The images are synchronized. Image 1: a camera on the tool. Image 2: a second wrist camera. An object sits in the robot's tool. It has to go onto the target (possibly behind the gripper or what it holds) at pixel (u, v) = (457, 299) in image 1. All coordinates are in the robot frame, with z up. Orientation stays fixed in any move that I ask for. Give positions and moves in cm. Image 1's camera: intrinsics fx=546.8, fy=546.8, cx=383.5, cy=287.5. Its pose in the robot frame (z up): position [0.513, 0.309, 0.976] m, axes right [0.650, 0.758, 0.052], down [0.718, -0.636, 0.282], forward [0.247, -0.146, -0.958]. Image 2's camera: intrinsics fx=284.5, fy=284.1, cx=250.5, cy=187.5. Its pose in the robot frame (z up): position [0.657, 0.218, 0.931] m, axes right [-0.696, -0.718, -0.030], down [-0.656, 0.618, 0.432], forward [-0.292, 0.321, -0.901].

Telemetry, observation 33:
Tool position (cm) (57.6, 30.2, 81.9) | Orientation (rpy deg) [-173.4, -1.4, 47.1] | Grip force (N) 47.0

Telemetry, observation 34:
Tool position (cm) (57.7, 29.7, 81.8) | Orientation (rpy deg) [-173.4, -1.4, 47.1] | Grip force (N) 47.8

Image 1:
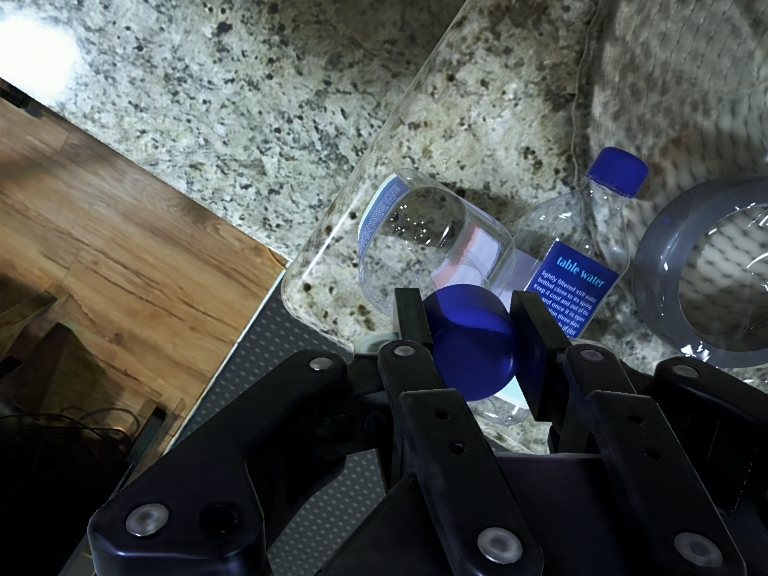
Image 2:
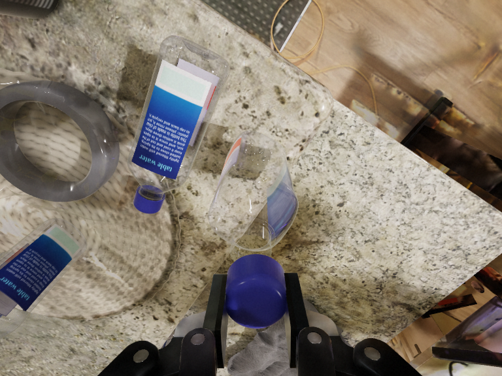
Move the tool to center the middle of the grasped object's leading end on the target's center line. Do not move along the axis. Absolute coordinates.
(57.8, 30.1, 81.8)
